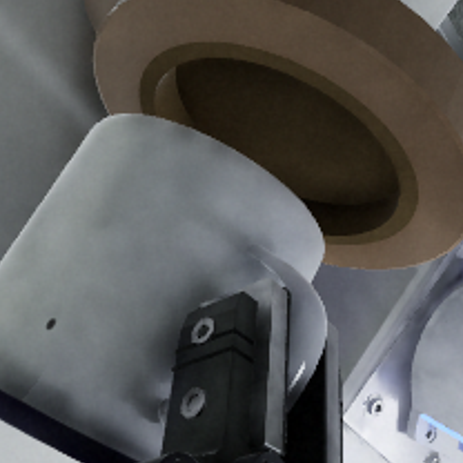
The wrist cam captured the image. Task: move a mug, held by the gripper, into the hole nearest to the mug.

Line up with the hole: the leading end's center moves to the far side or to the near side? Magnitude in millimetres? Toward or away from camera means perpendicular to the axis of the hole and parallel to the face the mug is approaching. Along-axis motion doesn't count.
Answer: Near side, 8.4 mm
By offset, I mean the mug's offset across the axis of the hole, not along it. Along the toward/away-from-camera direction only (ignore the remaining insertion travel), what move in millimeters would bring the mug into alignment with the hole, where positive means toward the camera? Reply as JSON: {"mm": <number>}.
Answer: {"mm": 8.4}
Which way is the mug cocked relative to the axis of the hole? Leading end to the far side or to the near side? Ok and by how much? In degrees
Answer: Near side, 7°
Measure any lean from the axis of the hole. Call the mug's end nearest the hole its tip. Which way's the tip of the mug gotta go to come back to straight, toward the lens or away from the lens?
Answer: Away
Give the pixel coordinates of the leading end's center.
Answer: (213, 188)
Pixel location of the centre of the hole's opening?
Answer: (272, 158)
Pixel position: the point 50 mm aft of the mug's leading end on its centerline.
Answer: (131, 330)
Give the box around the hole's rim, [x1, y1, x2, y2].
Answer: [154, 57, 399, 236]
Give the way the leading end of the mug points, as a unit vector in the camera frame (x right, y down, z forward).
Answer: [0.44, -0.83, 0.33]
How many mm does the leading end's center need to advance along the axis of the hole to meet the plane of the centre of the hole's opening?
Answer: 15.0 mm
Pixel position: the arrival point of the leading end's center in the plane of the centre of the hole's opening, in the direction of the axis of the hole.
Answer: (234, 152)
